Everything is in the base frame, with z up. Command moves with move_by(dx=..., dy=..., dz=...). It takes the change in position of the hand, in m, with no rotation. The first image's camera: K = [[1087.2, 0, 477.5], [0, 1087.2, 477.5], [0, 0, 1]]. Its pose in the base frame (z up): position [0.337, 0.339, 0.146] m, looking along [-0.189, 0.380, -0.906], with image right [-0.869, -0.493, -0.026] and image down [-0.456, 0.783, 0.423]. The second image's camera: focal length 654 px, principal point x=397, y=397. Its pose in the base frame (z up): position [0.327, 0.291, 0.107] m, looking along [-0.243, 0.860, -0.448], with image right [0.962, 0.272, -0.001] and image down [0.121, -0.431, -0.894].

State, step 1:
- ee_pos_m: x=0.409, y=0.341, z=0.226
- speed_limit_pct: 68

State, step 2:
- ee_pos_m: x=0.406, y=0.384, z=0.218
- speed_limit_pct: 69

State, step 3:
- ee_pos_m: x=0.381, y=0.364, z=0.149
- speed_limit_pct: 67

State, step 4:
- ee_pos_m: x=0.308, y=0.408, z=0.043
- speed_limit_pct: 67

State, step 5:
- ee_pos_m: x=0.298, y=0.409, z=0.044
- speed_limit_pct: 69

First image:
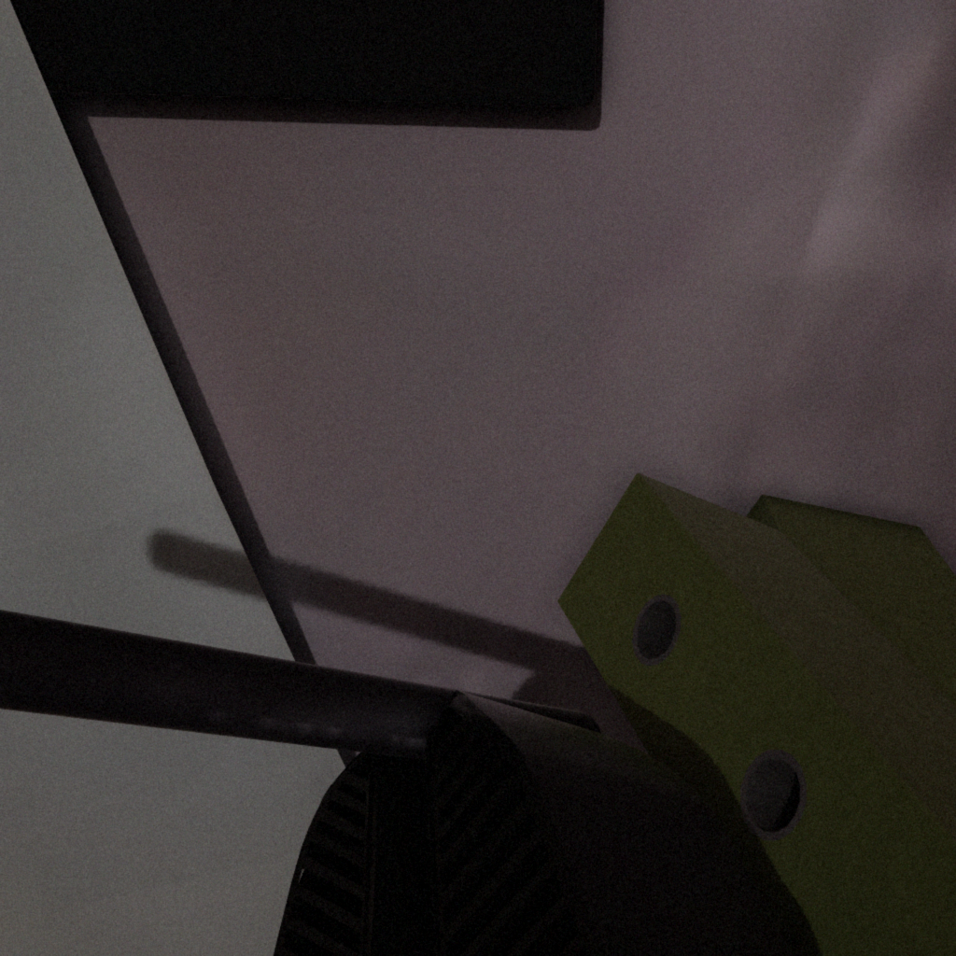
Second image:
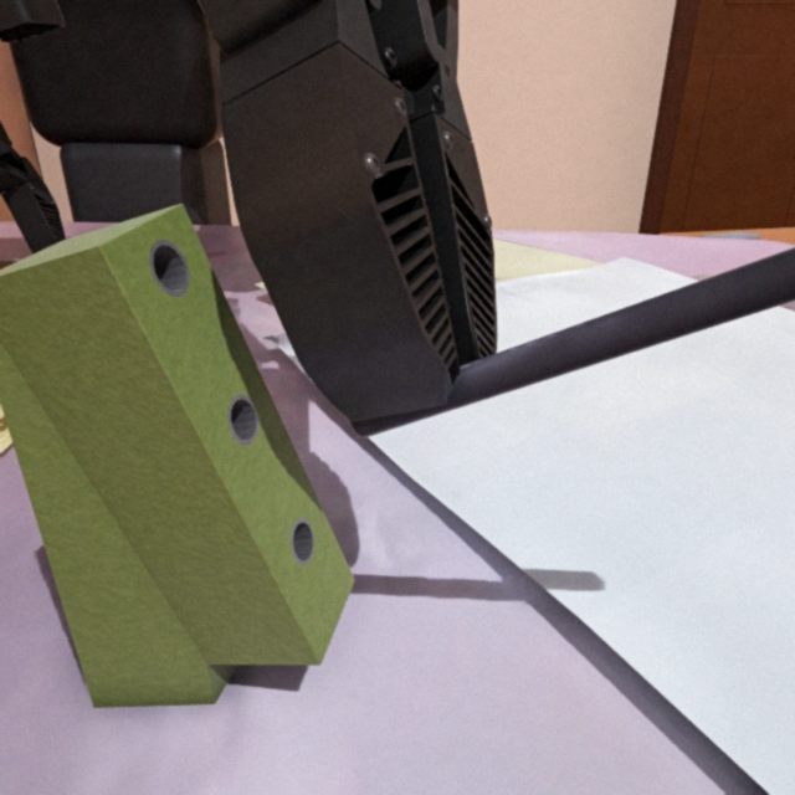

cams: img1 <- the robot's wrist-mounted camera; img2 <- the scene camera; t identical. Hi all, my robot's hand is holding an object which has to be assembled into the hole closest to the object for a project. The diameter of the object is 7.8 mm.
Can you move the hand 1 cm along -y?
move_by(dx=0.000, dy=-0.010, dz=0.000)
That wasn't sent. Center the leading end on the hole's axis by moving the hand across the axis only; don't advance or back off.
move_by(dx=-0.002, dy=-0.005, dz=0.006)
